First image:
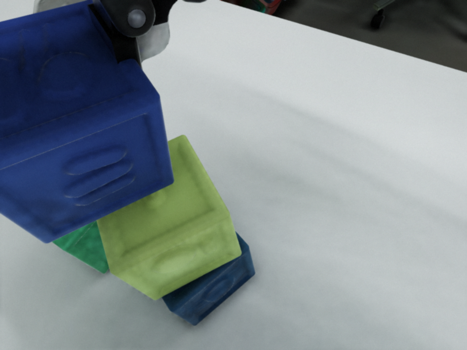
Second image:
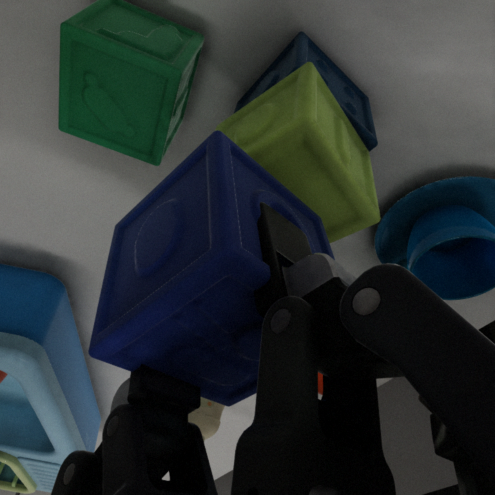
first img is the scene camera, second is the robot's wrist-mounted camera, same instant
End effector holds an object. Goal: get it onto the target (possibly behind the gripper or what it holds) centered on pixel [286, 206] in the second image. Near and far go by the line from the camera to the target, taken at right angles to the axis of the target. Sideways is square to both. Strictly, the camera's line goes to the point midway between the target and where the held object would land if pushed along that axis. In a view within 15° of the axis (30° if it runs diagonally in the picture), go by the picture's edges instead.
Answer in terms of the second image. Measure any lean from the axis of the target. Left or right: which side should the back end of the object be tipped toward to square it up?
Left
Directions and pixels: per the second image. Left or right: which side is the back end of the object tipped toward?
Right
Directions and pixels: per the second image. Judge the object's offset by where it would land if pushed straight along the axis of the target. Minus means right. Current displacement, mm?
24.1 mm
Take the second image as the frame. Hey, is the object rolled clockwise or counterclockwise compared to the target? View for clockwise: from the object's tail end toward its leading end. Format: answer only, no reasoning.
counterclockwise
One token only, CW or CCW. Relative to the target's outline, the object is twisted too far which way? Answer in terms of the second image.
CCW
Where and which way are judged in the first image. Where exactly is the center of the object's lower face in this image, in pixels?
x=91, y=164
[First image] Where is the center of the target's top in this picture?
x=151, y=194
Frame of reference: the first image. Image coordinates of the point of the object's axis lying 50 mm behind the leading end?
x=36, y=74
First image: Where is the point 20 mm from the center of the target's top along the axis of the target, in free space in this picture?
x=134, y=169
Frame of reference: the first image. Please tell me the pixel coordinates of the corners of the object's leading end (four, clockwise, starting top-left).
x=9, y=145, x=126, y=102, x=175, y=183, x=44, y=247
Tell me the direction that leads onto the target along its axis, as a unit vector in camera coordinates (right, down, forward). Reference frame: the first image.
[0.12, 0.54, 0.83]
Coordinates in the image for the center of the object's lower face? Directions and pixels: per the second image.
x=219, y=220
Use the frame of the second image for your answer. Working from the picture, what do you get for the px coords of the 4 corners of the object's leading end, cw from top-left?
x=113, y=224, x=218, y=124, x=322, y=217, x=220, y=287
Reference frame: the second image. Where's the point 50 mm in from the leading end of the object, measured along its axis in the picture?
x=224, y=338
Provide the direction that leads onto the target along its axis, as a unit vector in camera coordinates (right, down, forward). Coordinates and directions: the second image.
[0.12, -0.69, 0.72]
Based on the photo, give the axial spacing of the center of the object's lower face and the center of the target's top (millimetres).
15.4 mm
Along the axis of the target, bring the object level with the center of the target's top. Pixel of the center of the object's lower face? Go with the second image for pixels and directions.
x=226, y=195
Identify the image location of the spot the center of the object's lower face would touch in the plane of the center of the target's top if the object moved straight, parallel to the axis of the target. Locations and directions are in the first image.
x=107, y=183
